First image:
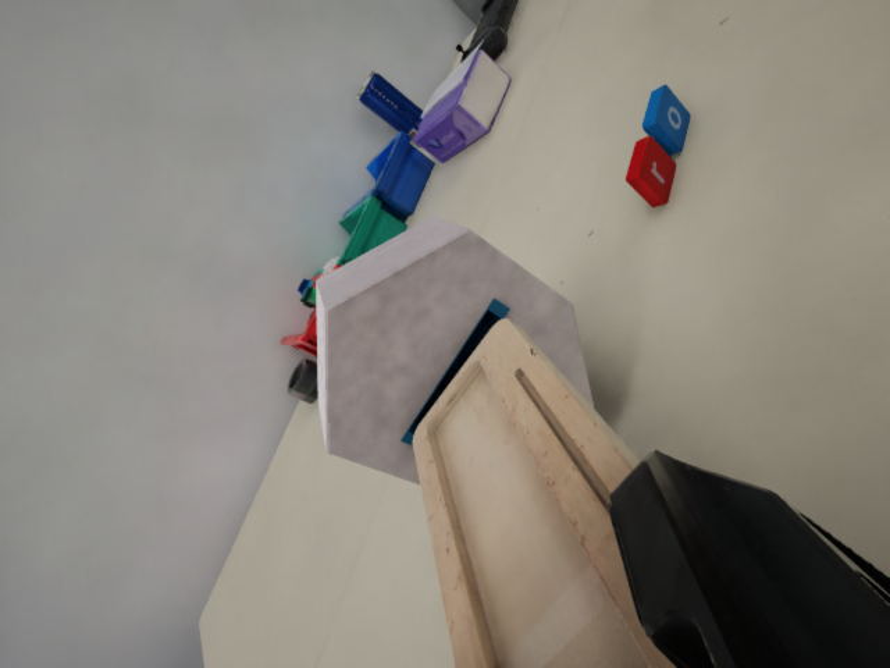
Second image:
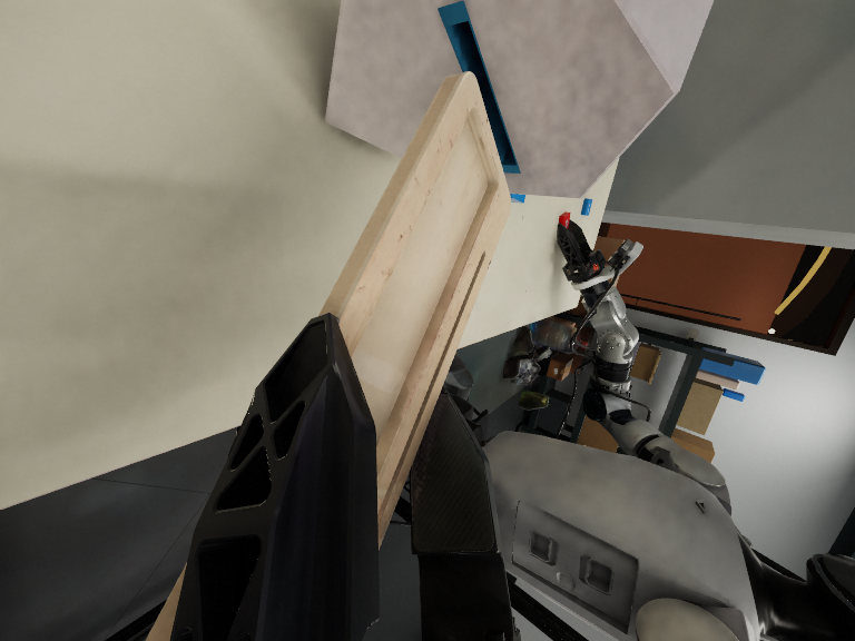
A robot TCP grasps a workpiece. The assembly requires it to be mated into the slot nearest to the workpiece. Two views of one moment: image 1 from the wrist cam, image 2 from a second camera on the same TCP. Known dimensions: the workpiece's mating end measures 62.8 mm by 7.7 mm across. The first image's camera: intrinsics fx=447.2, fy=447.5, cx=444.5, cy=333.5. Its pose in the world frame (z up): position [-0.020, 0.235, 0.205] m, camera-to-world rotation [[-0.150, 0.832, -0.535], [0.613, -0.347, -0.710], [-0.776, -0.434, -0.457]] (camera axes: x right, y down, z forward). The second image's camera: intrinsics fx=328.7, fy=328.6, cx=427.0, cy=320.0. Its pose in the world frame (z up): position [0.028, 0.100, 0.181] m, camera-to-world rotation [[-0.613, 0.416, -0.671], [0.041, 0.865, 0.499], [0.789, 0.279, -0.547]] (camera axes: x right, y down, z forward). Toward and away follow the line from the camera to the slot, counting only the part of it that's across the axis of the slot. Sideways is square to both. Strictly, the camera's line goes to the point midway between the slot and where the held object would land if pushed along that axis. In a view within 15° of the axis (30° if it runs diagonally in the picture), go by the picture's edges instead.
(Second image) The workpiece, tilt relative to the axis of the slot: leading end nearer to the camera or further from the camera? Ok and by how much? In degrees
further, 9°

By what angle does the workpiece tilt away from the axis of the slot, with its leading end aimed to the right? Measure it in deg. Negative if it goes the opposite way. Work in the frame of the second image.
0

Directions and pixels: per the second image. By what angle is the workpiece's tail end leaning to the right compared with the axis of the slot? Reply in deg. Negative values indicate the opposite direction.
0

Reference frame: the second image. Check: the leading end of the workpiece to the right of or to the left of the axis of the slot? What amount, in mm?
right, 6.2 mm

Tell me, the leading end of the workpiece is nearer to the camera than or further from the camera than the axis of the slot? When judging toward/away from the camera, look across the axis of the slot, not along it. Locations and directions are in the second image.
nearer

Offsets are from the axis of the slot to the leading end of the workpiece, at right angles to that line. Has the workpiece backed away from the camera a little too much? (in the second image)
No
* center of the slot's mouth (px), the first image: x=454, y=375
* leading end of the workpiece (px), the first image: x=462, y=380
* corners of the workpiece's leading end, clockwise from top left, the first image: x=498, y=318, x=513, y=328, x=429, y=437, x=414, y=430
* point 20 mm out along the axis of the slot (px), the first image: x=472, y=397
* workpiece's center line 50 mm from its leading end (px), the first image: x=498, y=463
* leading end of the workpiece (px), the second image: x=487, y=147
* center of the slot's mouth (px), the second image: x=488, y=108
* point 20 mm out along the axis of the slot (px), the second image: x=468, y=151
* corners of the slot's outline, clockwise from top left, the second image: x=446, y=26, x=468, y=20, x=516, y=165, x=500, y=165
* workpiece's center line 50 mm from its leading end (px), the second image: x=440, y=253
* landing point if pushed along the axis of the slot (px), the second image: x=502, y=114
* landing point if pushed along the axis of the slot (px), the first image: x=448, y=364

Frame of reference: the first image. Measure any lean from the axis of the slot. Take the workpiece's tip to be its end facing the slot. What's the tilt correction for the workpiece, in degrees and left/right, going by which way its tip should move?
8° left
